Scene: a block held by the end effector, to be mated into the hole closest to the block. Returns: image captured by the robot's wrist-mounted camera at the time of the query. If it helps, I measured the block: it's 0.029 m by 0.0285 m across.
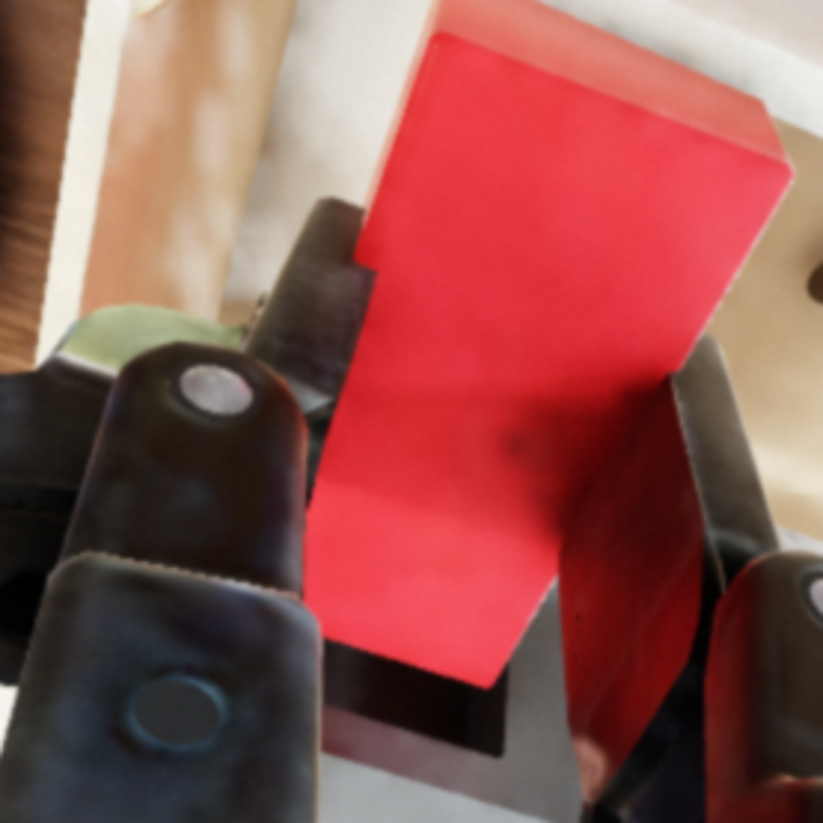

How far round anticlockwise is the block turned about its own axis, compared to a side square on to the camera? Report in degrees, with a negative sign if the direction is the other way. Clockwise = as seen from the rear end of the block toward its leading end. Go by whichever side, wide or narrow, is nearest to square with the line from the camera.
+10
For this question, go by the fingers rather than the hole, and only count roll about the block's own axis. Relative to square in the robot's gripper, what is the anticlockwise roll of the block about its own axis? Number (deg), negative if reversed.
+1
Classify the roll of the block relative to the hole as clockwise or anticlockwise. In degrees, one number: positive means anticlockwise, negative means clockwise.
+1
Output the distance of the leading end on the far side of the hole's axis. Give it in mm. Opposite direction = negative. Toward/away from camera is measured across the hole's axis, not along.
+4
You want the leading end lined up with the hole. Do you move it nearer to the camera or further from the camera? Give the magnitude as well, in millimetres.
4 mm nearer
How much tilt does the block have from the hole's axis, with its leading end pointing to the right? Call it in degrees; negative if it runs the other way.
-1
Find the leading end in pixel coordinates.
(376, 568)
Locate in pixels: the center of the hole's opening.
(383, 622)
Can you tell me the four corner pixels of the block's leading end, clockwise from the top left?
(276, 458), (497, 531), (491, 693), (232, 611)
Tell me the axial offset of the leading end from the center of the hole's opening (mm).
4
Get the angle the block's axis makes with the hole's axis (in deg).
1
